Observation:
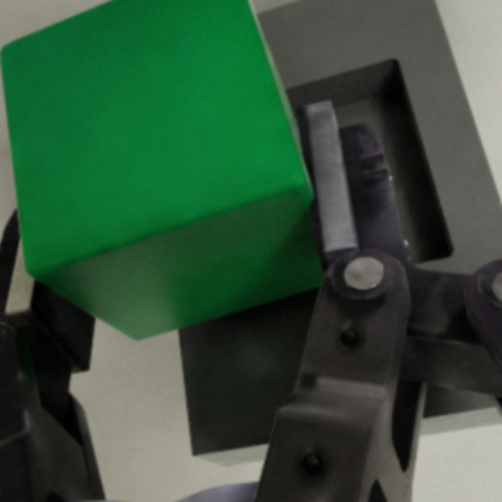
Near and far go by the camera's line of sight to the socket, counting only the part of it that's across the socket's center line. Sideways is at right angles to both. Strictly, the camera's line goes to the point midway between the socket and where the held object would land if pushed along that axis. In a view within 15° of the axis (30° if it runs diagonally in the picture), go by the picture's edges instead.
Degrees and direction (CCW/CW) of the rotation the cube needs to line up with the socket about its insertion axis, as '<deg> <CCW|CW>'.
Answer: 5 CW

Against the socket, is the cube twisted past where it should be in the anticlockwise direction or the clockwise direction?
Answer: anticlockwise

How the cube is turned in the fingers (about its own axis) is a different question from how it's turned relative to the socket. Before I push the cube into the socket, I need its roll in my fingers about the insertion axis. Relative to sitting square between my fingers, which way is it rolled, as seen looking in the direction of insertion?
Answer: Counterclockwise

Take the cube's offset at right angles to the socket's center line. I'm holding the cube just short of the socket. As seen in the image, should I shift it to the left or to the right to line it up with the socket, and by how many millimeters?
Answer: To the right, 23.8 mm

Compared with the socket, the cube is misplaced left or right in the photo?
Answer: Left

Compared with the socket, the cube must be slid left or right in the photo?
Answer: Right
